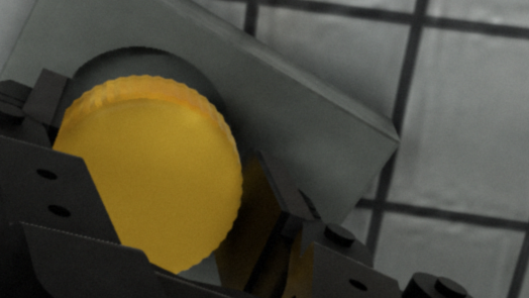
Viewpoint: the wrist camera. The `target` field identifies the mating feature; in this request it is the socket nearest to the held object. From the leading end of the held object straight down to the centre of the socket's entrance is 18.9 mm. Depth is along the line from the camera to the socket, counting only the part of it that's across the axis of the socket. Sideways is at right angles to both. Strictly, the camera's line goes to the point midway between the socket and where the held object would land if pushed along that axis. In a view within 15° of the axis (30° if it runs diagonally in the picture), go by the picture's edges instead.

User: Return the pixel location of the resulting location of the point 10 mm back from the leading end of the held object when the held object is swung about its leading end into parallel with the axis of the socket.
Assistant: [133, 186]
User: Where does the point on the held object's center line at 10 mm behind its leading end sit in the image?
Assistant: [143, 186]
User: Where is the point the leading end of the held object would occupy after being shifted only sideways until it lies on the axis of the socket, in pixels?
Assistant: [125, 165]
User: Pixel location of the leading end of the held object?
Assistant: [142, 168]
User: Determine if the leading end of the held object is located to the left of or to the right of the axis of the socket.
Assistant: Right
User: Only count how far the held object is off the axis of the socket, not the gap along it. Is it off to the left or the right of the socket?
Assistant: right
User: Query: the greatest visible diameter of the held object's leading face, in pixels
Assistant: 193 px
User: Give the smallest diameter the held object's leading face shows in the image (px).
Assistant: 180 px
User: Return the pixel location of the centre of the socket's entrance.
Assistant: [141, 136]
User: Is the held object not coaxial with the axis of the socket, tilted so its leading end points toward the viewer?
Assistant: No
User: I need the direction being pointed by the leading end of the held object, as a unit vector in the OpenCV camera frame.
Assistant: [-0.07, -0.34, 0.94]
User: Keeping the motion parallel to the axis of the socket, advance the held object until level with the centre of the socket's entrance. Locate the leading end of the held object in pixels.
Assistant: [155, 139]
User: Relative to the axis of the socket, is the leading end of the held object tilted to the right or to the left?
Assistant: Left
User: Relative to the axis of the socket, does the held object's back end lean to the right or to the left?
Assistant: Right
